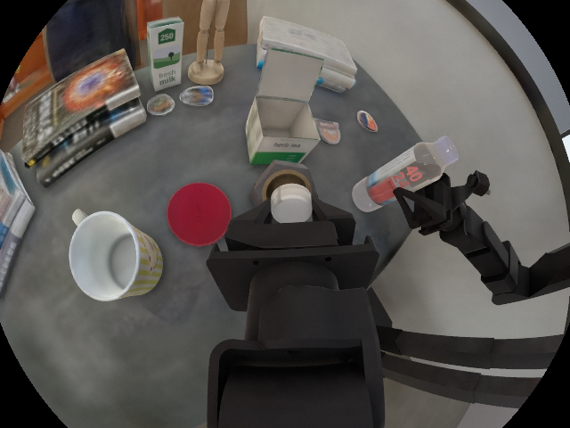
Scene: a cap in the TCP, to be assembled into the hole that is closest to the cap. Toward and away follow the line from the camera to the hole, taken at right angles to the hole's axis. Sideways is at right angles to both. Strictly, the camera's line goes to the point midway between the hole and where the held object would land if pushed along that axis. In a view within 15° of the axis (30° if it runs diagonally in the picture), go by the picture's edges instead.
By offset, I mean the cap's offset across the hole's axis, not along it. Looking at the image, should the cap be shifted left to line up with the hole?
Yes
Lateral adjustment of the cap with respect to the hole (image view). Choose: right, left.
Left
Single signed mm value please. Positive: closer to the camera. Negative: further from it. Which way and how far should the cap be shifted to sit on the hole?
2.6
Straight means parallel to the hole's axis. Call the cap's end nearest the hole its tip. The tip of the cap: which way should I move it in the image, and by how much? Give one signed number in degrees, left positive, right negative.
12.7°
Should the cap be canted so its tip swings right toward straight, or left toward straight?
Left
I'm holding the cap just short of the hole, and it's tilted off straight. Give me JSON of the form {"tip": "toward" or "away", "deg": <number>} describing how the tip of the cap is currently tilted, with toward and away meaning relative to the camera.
{"tip": "toward", "deg": 20.8}
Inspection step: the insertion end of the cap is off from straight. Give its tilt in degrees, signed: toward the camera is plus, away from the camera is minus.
20.8°
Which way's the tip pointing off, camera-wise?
Toward the camera.
